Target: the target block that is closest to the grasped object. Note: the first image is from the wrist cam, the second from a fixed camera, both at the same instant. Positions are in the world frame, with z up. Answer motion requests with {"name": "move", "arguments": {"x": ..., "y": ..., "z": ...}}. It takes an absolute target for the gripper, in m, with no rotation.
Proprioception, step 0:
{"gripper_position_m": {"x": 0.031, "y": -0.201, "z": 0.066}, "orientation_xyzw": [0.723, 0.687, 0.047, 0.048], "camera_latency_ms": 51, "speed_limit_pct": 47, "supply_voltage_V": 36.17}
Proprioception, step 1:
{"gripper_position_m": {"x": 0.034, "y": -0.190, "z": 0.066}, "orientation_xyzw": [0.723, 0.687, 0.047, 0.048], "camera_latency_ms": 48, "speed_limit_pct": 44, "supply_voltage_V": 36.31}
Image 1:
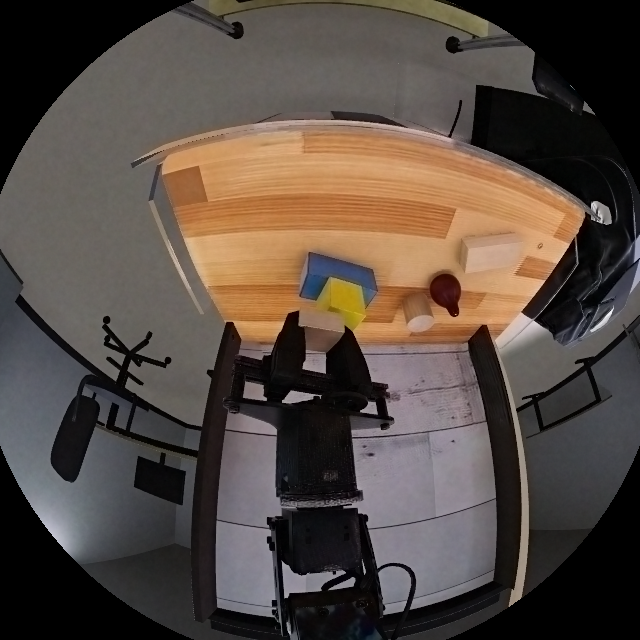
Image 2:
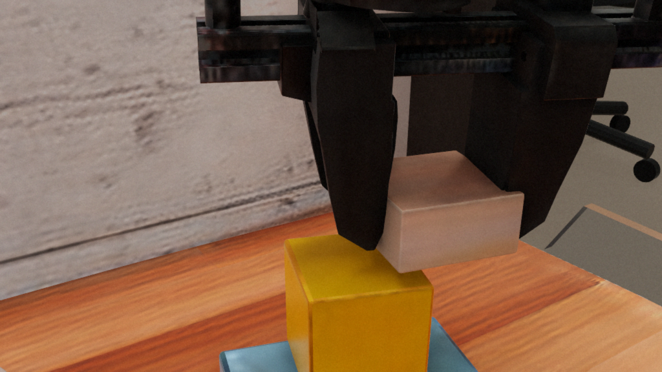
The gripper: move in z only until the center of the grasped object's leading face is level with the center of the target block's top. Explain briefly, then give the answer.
Now at {"x": 0.034, "y": -0.190, "z": 0.066}
Move by {"x": 0.000, "y": 0.000, "z": -0.004}
x: 0.034 + 0.000 = 0.034
y: -0.190 + 0.000 = -0.190
z: 0.066 - 0.004 = 0.062
=> {"name": "move", "arguments": {"x": 0.034, "y": -0.190, "z": 0.062}}

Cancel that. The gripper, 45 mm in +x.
{"name": "move", "arguments": {"x": 0.079, "y": -0.190, "z": 0.066}}

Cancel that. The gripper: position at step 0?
{"x": 0.031, "y": -0.201, "z": 0.066}

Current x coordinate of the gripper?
0.034 m

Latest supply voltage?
36.31 V
